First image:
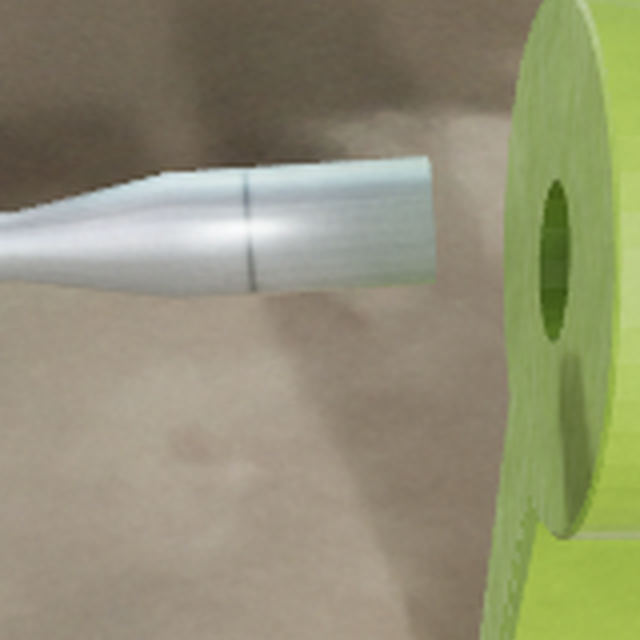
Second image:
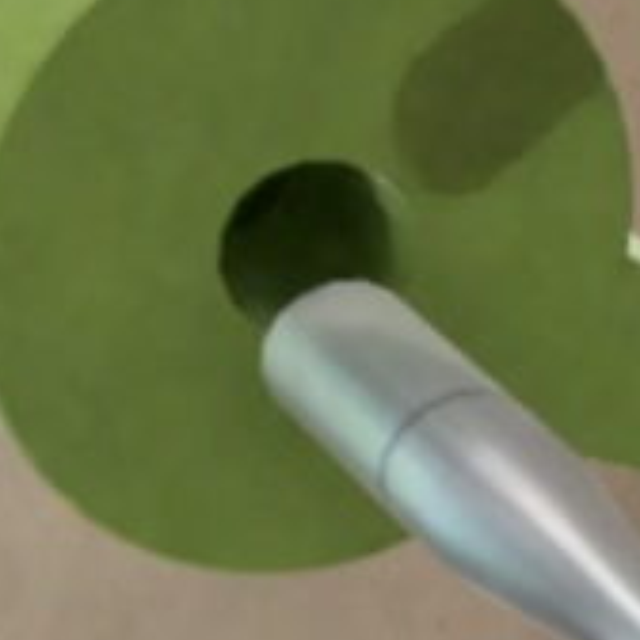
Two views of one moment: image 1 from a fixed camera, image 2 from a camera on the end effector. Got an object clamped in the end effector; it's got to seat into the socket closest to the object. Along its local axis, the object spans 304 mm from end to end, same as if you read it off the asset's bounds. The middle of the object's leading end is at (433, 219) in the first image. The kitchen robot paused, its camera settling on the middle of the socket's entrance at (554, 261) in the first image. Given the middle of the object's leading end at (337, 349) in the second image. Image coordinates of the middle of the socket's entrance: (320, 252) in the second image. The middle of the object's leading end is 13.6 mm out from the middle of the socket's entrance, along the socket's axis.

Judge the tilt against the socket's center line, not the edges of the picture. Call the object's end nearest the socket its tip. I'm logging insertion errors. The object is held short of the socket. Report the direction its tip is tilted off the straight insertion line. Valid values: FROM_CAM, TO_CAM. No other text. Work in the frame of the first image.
TO_CAM
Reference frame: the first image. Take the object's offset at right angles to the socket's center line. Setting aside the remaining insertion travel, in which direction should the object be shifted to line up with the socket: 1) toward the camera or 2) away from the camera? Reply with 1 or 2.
1
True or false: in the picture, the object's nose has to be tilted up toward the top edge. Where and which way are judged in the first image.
False
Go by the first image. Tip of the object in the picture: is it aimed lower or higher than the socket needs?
higher
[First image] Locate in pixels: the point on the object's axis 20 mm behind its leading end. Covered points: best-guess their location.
(260, 235)
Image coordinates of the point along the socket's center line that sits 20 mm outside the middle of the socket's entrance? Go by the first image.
(382, 260)
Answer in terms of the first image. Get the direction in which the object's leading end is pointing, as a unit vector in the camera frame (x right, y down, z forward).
[1.00, -0.09, 0.02]
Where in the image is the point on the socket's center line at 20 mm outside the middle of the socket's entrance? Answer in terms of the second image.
(411, 326)
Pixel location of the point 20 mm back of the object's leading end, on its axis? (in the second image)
(459, 459)
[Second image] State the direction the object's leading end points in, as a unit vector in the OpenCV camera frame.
[-0.58, -0.50, 0.65]
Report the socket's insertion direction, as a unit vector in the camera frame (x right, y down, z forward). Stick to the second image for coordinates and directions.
[-0.49, -0.41, 0.77]
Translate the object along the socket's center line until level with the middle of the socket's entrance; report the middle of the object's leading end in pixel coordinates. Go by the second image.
(279, 297)
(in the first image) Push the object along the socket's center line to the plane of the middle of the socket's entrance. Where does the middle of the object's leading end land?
(549, 220)
